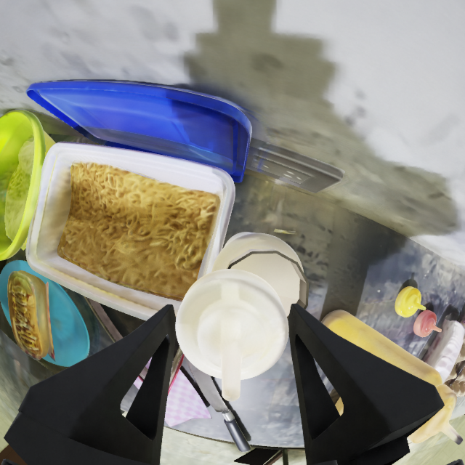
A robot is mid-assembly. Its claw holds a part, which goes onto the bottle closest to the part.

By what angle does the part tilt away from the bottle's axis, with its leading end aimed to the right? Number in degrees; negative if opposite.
+1
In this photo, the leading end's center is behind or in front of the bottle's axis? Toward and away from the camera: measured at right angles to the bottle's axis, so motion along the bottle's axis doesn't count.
behind
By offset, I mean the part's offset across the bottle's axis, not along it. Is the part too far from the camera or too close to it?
Too far from the camera, by 8.0 mm.
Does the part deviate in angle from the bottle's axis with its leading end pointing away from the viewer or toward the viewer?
toward
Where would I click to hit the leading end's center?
(232, 320)
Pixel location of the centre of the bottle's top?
(264, 296)
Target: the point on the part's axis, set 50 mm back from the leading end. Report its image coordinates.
(230, 388)
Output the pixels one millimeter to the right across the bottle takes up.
1.9
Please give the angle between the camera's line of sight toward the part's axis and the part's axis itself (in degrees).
28°
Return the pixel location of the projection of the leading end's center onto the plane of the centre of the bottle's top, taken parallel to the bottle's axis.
(232, 317)
